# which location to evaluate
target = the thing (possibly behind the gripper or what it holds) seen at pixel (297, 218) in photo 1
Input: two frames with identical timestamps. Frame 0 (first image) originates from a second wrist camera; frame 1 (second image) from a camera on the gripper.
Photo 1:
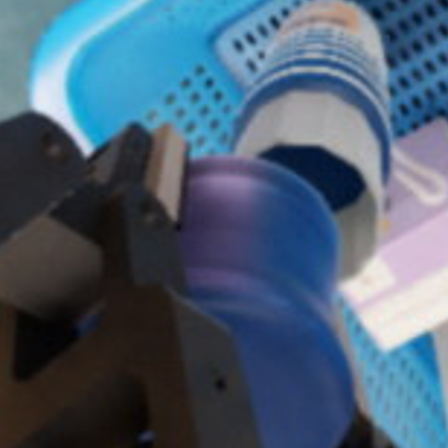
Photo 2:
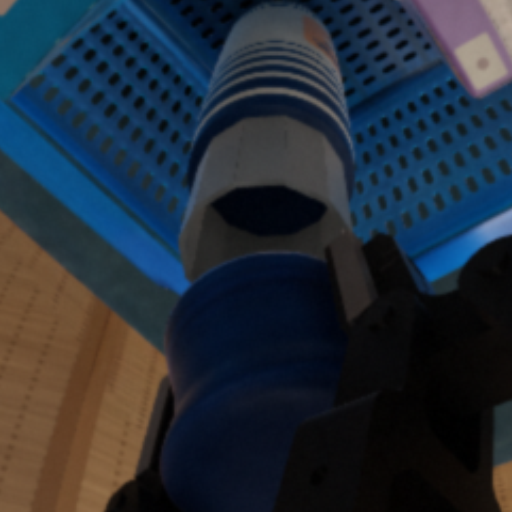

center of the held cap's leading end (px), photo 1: (231, 246)
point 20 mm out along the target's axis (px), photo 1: (288, 266)
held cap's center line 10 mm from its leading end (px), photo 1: (225, 281)
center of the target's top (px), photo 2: (266, 256)
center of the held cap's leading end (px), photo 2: (268, 339)
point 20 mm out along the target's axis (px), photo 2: (262, 315)
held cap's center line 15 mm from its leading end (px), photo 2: (278, 386)
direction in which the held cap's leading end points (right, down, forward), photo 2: [-0.17, -0.70, 0.70]
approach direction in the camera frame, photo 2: [0.00, -0.76, 0.66]
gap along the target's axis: 0.0139 m
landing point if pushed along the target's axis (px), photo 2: (269, 299)
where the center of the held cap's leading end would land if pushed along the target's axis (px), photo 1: (242, 214)

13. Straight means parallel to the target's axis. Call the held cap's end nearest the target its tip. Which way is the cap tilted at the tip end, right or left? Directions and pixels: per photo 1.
Left

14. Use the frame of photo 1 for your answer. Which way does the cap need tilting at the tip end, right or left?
Right

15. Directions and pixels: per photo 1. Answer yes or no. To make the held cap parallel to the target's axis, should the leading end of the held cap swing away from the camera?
yes

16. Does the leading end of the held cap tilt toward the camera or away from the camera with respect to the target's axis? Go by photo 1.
toward
